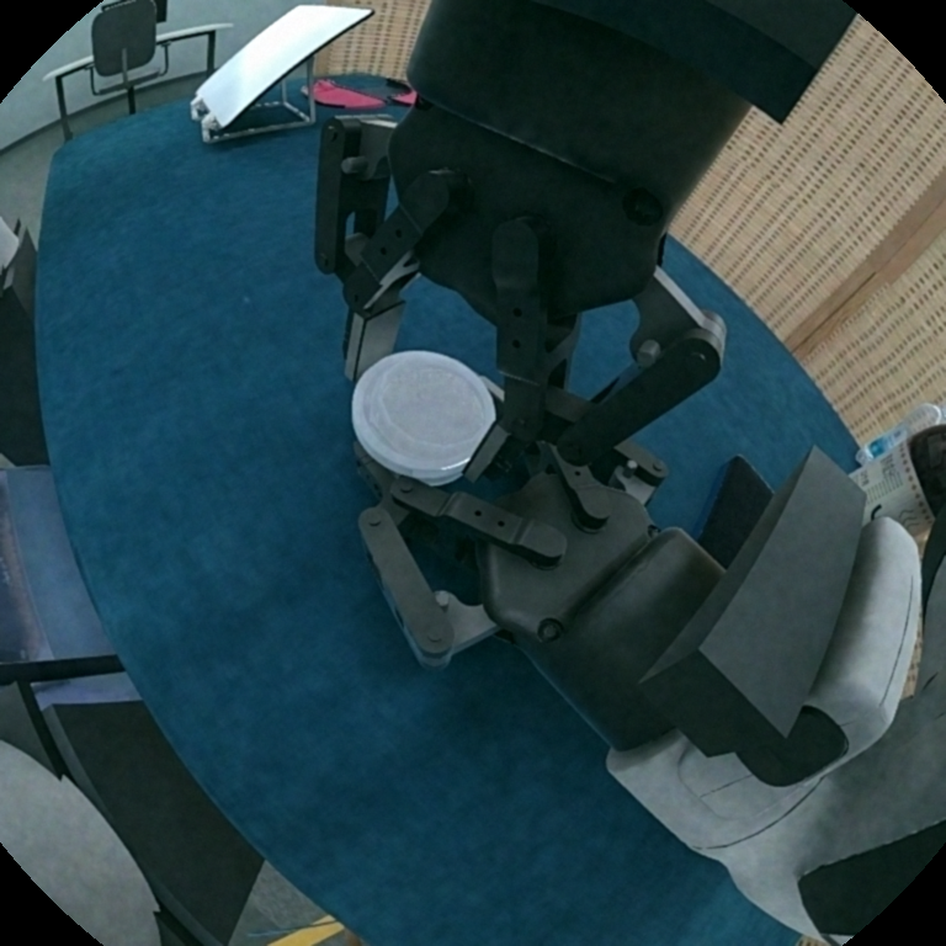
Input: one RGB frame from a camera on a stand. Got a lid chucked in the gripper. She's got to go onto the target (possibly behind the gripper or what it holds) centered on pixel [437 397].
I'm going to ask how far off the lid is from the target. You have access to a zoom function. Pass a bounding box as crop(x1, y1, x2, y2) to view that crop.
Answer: crop(290, 290, 560, 560)
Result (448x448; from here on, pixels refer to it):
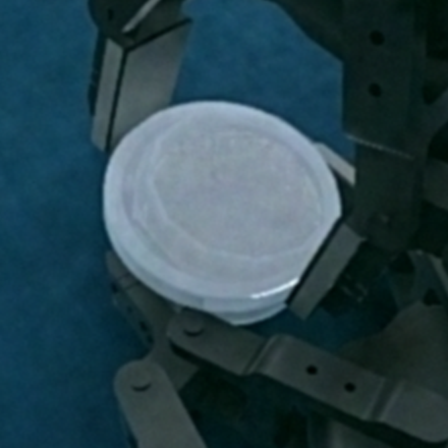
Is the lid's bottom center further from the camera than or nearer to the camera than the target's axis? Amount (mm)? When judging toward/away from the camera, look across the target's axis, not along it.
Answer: 14.1 mm nearer
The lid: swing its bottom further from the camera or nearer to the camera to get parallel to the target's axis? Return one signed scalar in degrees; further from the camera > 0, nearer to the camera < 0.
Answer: -1
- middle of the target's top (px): (244, 178)
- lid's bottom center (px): (220, 206)
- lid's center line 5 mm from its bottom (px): (224, 195)
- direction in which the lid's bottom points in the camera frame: [-0.26, 0.42, 0.87]
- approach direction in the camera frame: [-0.27, 0.44, 0.85]
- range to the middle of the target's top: 18.9 cm
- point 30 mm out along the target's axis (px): (269, 105)
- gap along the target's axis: 3.8 mm
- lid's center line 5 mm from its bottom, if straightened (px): (224, 194)
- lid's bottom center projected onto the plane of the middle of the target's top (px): (218, 214)
